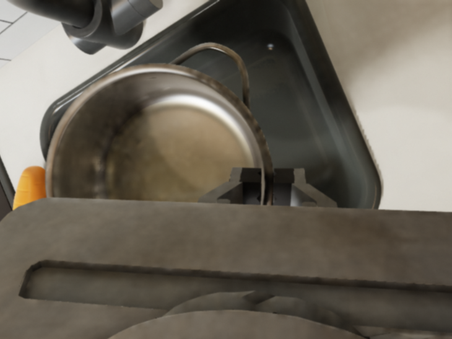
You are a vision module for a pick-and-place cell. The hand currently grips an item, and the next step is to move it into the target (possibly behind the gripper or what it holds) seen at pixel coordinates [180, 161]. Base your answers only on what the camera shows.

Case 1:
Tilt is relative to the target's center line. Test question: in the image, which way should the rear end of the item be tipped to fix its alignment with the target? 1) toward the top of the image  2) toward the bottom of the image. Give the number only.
2

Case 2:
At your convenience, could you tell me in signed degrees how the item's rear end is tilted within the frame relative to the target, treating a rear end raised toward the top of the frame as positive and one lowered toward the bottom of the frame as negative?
+2°

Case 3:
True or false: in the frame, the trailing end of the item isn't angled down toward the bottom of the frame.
True

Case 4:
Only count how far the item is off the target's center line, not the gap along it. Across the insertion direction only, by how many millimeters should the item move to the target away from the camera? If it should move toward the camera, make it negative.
+13.1 mm

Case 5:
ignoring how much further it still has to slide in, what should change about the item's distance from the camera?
make it farther

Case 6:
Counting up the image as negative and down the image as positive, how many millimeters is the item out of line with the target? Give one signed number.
+10.1 mm

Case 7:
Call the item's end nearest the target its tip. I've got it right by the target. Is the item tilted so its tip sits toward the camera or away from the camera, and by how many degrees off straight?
Tip away from the camera, 14°

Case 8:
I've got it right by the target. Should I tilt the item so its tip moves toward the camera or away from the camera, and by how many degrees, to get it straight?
Tip toward the camera, 14°

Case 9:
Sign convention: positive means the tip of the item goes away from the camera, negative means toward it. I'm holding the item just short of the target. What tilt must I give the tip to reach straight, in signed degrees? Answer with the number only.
-14
